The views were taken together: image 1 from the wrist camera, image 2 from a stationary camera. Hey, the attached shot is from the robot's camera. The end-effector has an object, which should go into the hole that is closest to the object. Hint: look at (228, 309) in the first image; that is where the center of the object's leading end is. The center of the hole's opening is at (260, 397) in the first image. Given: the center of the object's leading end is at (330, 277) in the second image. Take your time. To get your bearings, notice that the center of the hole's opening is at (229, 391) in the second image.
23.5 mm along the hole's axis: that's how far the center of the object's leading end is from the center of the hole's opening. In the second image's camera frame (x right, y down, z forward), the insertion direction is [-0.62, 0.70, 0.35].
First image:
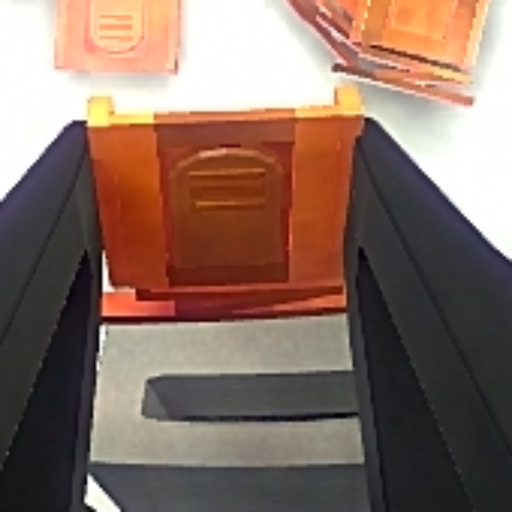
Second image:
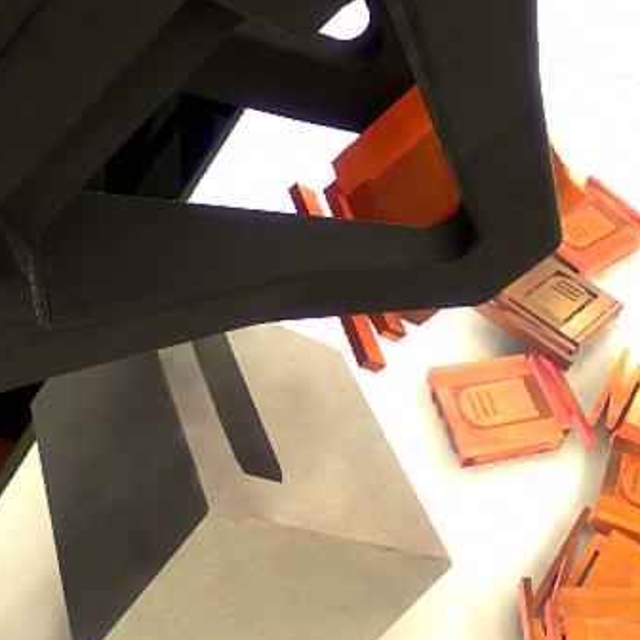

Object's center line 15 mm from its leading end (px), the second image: (408, 211)

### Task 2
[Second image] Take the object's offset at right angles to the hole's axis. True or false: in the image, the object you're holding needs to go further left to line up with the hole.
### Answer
True

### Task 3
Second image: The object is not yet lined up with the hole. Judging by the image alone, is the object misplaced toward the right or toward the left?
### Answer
Toward the right
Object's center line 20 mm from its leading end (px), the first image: (226, 208)

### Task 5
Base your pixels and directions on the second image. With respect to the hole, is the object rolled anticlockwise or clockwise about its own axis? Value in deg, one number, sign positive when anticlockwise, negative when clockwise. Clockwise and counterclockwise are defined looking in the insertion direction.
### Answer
8

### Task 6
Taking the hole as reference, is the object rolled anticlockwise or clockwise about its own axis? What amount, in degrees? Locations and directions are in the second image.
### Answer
Anticlockwise, 8°
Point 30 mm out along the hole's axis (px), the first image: (217, 293)

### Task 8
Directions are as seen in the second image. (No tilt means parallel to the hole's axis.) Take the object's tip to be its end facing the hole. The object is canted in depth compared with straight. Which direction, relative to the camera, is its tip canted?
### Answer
Away from the camera

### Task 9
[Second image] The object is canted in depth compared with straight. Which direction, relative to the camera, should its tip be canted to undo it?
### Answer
Toward the camera
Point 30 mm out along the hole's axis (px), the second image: (350, 238)

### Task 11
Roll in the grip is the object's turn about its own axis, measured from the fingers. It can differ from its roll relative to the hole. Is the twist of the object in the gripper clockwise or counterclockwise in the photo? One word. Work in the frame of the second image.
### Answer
counterclockwise

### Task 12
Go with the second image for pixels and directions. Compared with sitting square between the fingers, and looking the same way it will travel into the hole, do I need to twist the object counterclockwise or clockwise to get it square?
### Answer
clockwise

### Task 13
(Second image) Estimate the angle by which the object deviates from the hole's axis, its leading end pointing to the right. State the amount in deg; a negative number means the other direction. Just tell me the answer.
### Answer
-10
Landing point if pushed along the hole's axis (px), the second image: (237, 393)
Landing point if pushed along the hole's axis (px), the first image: (260, 388)

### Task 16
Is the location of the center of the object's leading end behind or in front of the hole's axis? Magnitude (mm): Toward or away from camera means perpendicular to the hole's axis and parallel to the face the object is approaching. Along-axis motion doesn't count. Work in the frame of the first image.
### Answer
Behind, 1.5 mm
